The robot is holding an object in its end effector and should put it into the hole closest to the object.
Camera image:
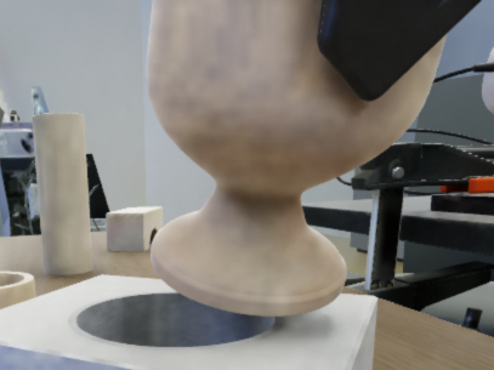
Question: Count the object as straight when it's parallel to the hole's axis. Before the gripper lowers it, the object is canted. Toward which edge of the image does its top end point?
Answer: Right

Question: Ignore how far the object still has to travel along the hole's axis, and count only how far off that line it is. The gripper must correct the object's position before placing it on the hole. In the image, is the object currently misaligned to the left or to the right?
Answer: To the right

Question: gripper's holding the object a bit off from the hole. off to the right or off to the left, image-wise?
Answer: to the right

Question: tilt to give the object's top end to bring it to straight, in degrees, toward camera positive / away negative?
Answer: -18°
